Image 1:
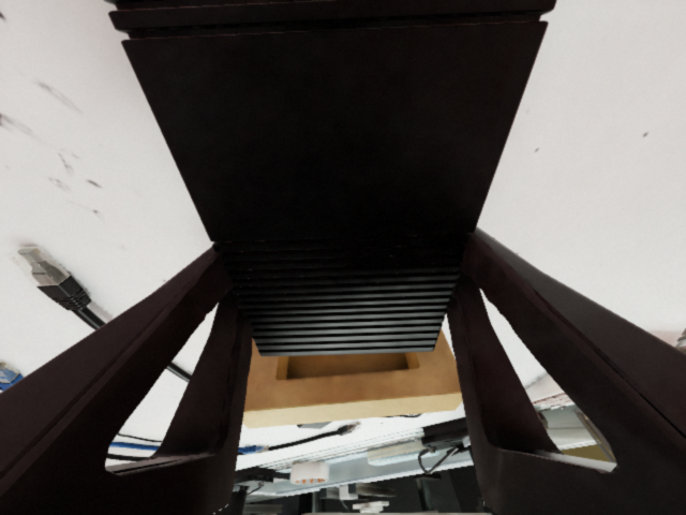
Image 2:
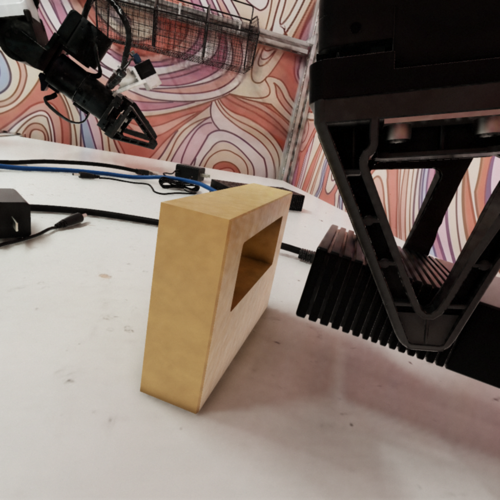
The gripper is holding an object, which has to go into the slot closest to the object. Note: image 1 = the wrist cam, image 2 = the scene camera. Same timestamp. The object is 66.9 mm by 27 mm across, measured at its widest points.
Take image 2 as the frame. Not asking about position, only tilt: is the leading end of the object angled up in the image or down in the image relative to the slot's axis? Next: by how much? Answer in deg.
3° up
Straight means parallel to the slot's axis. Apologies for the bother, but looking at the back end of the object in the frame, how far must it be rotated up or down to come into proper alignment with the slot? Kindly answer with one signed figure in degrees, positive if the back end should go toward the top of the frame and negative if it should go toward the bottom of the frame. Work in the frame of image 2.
+3°
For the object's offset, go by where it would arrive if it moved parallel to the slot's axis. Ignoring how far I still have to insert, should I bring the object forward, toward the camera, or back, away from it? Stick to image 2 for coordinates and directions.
I should bring it back.
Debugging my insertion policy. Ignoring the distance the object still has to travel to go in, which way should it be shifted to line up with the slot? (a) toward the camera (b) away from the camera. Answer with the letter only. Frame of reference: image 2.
b
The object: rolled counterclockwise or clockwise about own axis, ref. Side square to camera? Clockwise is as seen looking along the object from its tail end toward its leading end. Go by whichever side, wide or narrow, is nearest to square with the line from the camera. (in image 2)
Counterclockwise
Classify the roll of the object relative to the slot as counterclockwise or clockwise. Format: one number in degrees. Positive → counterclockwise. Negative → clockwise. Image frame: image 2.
-3
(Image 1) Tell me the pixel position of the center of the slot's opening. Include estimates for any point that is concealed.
[346, 346]
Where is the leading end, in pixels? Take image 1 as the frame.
[345, 326]
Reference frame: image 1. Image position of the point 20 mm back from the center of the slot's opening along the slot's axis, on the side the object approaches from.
[344, 323]
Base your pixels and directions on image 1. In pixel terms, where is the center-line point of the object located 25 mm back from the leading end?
[344, 283]
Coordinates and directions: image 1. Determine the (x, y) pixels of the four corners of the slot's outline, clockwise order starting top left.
[283, 327], [404, 317], [421, 368], [274, 380]
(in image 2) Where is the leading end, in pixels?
[315, 261]
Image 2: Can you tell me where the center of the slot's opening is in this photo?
[261, 255]
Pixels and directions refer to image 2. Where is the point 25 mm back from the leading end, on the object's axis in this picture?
[372, 280]
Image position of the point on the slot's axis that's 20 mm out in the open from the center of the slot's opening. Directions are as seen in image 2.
[303, 267]
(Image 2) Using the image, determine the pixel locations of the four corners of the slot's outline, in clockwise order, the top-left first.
[243, 242], [283, 215], [272, 264], [230, 312]
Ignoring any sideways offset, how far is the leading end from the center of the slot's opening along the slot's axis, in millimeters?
24.3 mm
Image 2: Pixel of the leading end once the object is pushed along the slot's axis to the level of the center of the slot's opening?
[262, 246]
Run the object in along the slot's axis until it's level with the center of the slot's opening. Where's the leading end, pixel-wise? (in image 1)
[347, 354]
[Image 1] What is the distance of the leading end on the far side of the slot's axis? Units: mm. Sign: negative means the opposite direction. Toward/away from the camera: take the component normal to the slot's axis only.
-4.5
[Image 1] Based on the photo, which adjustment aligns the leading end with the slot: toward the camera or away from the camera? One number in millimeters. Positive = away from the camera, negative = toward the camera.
4.5
